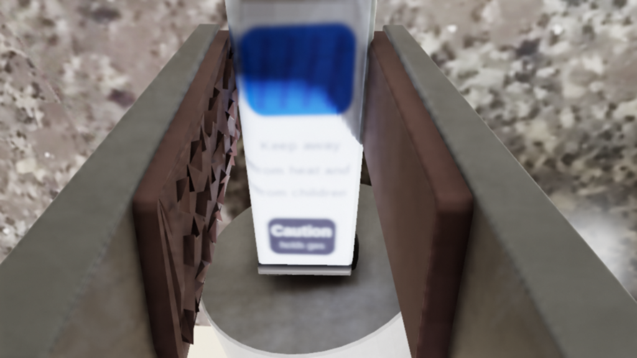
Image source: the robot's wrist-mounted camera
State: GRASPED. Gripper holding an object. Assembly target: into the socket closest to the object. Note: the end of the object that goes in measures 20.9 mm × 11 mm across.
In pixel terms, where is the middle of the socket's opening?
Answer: (311, 253)
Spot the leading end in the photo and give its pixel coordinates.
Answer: (305, 258)
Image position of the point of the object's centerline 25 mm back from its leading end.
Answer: (306, 167)
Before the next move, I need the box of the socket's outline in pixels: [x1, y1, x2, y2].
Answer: [264, 233, 358, 275]
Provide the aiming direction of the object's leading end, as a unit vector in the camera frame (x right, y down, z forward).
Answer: [-0.03, 0.79, 0.62]
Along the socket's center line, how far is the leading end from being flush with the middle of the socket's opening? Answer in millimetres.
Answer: 4 mm
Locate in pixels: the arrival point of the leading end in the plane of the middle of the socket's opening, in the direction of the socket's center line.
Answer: (308, 270)
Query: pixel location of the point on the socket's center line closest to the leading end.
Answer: (308, 241)
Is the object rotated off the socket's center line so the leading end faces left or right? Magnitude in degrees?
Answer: 12 deg left
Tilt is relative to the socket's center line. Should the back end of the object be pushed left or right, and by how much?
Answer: Left, 12°
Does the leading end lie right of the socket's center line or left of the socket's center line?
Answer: Left
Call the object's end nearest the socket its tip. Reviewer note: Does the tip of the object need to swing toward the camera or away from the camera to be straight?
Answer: The tip needs to swing 3° toward the camera.
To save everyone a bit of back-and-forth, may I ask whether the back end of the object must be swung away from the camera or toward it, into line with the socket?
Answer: Away
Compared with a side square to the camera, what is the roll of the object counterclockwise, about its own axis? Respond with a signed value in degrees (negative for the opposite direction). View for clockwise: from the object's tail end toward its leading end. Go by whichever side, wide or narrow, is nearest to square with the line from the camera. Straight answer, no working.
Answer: -1
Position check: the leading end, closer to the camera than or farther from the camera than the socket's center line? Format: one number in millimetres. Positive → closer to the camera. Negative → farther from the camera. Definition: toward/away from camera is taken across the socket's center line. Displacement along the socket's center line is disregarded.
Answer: 5
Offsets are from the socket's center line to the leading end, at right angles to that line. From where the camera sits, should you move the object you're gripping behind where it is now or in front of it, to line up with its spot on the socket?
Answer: Behind
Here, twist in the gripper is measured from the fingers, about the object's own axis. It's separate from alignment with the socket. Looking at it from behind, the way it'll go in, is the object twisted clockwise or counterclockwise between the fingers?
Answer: clockwise
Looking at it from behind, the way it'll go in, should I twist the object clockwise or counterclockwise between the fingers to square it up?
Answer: counterclockwise
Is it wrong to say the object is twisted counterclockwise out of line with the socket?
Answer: No
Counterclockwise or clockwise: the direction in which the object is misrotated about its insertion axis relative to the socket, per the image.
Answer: counterclockwise
